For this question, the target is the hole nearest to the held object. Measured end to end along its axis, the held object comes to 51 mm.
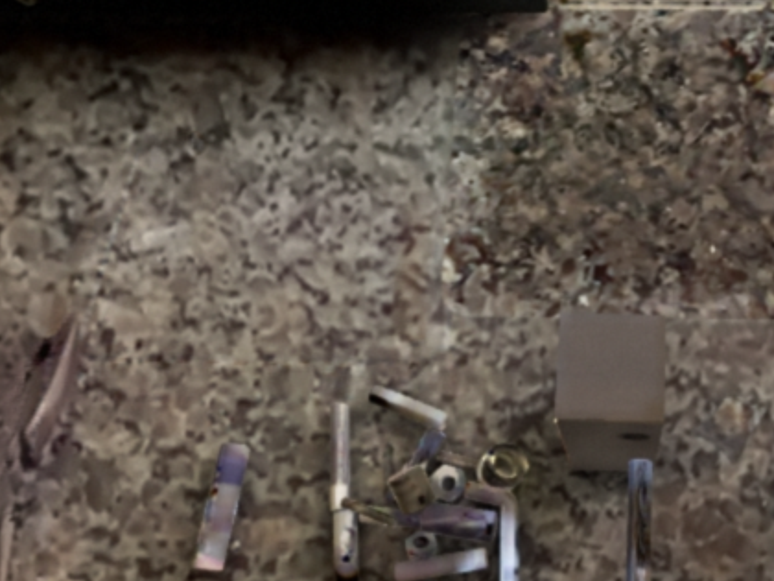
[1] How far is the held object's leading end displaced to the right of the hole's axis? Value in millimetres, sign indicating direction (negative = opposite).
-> 2.2
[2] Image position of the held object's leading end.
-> x=640, y=461
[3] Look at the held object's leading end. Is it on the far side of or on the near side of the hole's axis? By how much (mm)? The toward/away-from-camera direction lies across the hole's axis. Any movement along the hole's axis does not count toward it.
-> Hard to tell from this view: somewhere between 3.0 mm to the near side and 8.0 mm to the far side. A closer look or another angle would help.
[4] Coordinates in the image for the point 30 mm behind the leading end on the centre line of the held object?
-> x=638, y=563
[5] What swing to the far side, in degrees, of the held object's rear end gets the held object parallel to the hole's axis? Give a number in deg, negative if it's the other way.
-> 0
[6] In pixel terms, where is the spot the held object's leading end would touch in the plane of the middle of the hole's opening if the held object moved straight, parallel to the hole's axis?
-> x=641, y=438
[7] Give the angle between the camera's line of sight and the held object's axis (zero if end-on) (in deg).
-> 79°
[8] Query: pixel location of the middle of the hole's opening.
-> x=633, y=436
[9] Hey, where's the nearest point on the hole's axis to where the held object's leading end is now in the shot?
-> x=633, y=459
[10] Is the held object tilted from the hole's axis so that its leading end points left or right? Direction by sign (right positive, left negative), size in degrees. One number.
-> 0
